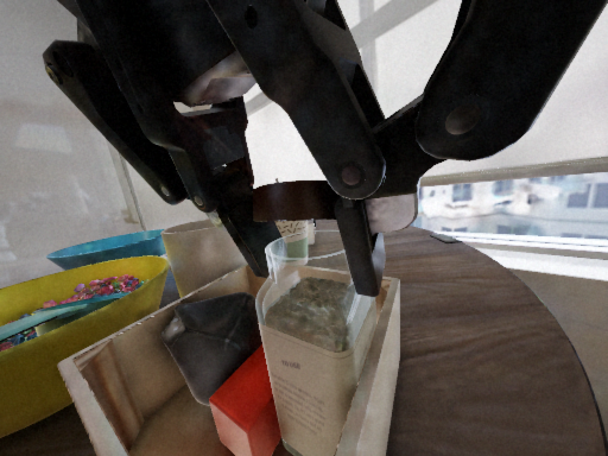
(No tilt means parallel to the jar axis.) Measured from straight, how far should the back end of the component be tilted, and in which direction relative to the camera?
11°, toward the camera

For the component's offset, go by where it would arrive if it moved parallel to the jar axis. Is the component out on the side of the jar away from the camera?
Yes

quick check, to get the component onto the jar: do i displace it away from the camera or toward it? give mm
toward the camera, 3 mm

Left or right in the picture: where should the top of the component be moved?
Left
